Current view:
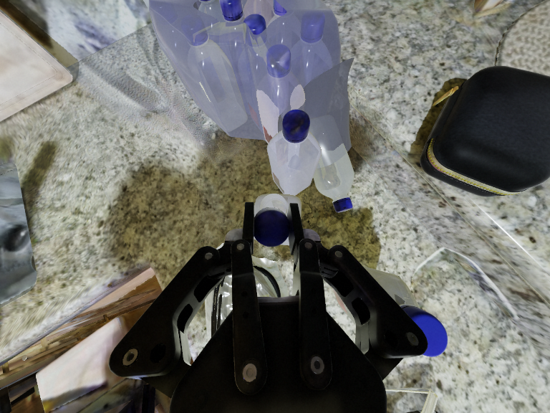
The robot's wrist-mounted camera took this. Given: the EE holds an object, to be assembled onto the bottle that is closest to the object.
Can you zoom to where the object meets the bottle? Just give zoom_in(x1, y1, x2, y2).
zoom_in(230, 160, 340, 270)
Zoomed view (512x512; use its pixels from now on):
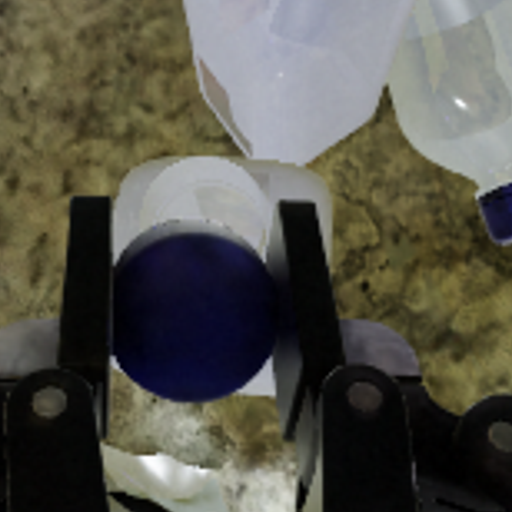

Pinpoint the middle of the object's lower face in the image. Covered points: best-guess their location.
[188, 296]

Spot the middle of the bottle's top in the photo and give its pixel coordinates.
[202, 216]

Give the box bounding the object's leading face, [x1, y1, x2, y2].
[107, 216, 268, 373]

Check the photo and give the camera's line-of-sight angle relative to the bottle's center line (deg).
14 degrees

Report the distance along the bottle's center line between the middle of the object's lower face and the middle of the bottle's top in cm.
Hard to tell when looking along the axis: probably 0.00 to 1.20 cm. A look from the side would settle it.

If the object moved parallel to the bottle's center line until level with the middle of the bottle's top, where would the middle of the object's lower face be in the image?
[192, 302]

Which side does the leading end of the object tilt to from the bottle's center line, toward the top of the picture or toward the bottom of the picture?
up

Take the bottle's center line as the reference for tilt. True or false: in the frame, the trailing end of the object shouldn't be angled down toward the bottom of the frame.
True

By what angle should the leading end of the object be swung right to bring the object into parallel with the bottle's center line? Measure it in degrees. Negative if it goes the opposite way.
8

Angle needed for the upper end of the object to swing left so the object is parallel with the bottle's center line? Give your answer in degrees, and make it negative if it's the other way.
8

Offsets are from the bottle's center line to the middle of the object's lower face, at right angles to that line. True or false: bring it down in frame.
False

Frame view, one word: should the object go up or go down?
up
